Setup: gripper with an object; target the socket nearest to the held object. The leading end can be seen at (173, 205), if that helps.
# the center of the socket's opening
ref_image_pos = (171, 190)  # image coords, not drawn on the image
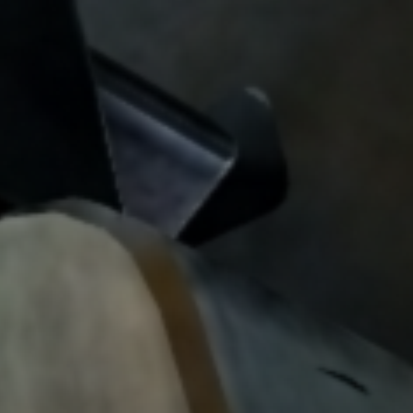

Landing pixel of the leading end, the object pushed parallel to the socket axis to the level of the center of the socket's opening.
(194, 218)

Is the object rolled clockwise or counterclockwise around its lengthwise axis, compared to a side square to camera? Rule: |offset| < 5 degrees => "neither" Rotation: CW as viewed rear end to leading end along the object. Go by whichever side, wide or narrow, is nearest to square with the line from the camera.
clockwise

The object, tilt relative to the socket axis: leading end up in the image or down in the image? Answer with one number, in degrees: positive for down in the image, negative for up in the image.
-2

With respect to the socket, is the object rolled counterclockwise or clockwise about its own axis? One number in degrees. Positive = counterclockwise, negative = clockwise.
29

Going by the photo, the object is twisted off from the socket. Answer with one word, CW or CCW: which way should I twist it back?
CW

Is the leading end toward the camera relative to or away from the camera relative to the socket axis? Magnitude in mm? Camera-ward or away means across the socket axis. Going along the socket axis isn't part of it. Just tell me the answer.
toward, 2.5 mm

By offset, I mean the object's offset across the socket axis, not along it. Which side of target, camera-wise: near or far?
Near.

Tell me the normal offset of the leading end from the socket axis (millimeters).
2.6 mm

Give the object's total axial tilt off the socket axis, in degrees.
2 degrees
